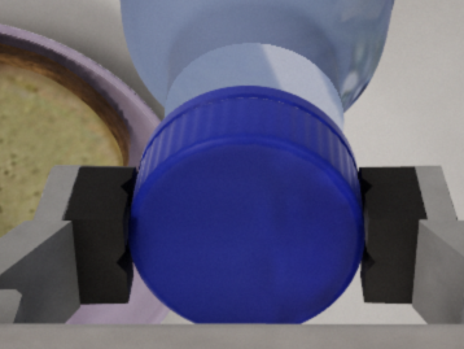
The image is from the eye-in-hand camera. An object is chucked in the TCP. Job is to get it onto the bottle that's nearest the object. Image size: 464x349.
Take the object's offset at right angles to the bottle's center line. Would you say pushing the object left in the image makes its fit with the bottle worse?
Yes

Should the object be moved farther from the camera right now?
No

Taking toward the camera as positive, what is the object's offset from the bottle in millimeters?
-6.6 mm

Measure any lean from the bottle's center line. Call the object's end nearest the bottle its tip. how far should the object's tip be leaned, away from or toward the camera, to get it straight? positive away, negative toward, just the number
-6°
